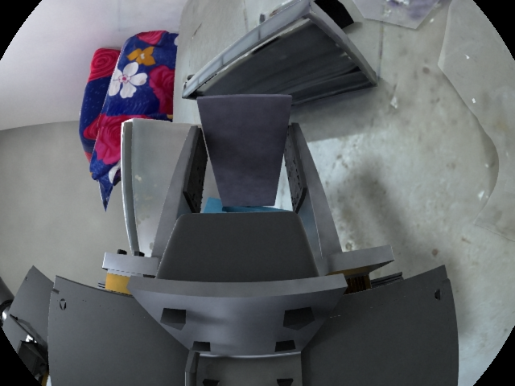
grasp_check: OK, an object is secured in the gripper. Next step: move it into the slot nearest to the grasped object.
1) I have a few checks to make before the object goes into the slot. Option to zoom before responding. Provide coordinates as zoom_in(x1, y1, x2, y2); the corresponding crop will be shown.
zoom_in(170, 70, 360, 260)
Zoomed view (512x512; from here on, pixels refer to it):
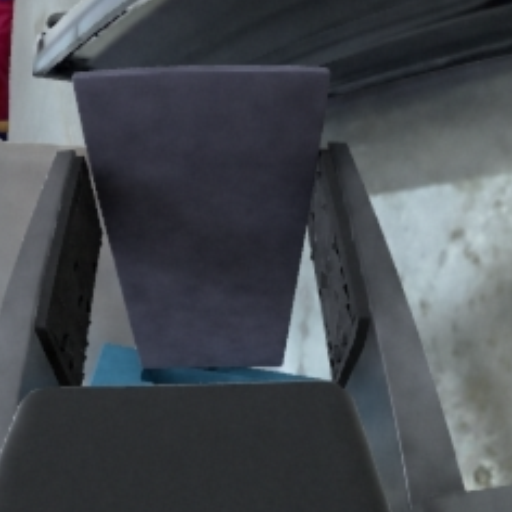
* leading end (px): (211, 365)
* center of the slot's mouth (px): (218, 383)
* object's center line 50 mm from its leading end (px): (207, 268)
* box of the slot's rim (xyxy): [139, 359, 297, 407]
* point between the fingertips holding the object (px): (202, 190)
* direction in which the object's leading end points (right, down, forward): [-0.02, 0.54, 0.84]
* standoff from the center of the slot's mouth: 3.1 mm
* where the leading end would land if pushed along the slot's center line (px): (212, 369)
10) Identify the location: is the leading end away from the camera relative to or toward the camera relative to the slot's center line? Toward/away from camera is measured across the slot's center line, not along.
away
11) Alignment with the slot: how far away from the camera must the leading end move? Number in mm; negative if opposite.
-5.2
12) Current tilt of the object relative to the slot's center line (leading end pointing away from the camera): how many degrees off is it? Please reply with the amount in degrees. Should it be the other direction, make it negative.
-0.3
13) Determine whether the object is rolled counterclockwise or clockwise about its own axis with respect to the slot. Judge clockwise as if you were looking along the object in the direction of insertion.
counterclockwise
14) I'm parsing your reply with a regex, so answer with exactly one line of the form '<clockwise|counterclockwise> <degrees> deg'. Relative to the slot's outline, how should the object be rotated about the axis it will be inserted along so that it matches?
clockwise 11.7 deg
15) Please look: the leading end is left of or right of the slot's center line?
left
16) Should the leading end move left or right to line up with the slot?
right
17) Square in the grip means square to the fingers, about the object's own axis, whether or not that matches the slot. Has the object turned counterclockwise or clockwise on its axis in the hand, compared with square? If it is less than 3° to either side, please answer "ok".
ok
